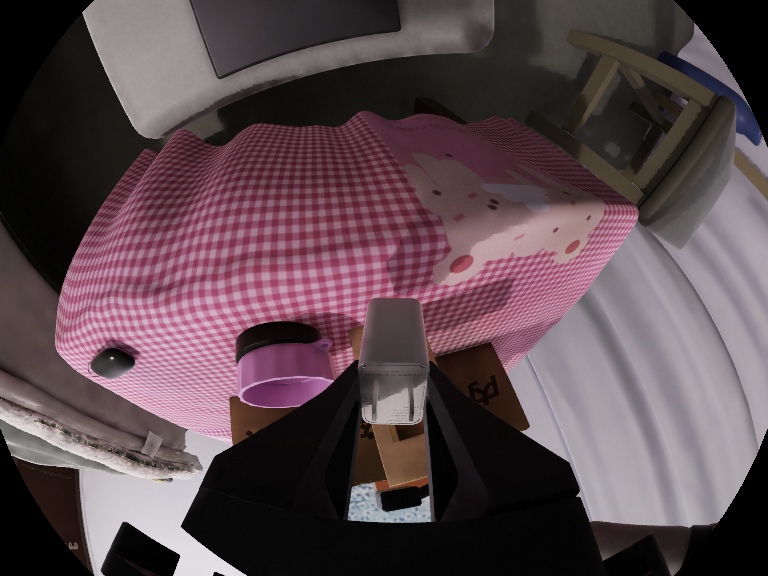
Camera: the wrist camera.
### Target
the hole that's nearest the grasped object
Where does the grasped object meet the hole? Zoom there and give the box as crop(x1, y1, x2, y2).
crop(300, 310, 490, 500)
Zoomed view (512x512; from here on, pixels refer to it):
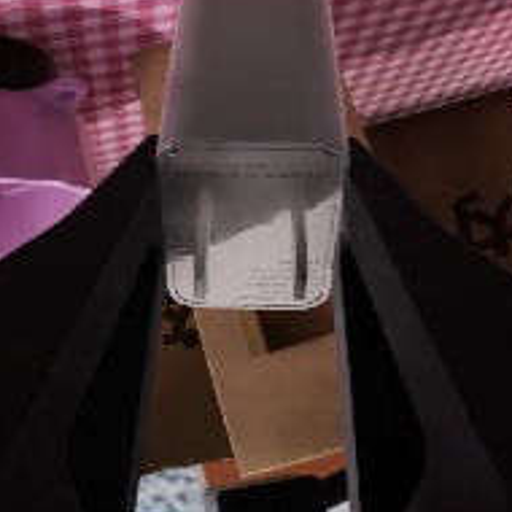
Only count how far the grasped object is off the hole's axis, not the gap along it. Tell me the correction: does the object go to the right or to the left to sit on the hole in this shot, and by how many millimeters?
To the right, 1.6 millimeters
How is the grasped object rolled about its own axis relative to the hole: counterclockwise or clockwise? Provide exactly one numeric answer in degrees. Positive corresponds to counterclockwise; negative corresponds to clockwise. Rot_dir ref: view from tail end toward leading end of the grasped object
-14.6
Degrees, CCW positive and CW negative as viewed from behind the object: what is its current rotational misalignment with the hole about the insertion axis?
-14.6°
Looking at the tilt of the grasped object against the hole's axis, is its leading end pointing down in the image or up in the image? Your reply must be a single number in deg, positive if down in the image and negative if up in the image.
27.4
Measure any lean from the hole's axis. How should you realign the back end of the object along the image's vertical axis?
Tilt it down
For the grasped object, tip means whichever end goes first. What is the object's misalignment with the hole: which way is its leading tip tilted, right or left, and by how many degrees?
Left, 11.2 degrees
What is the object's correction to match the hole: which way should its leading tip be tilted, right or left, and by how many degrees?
Right, 11.2 degrees
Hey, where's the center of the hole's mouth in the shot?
x=284, y=240
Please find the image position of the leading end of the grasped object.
x=250, y=211
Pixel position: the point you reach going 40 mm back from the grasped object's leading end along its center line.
x=254, y=40
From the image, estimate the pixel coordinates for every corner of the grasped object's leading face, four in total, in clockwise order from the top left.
x=195, y=128, x=307, y=130, x=318, y=309, x=178, y=307
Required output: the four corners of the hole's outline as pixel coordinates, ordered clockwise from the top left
x=196, y=166, x=313, y=125, x=381, y=316, x=251, y=358
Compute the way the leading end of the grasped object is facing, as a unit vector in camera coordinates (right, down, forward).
[0.00, 0.87, 0.50]
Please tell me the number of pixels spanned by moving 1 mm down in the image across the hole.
4.3
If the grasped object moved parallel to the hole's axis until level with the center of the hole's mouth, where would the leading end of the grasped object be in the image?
x=277, y=238
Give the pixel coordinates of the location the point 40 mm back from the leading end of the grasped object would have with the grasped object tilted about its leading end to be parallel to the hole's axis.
x=193, y=151
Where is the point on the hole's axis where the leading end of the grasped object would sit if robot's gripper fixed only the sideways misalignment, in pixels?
x=258, y=212
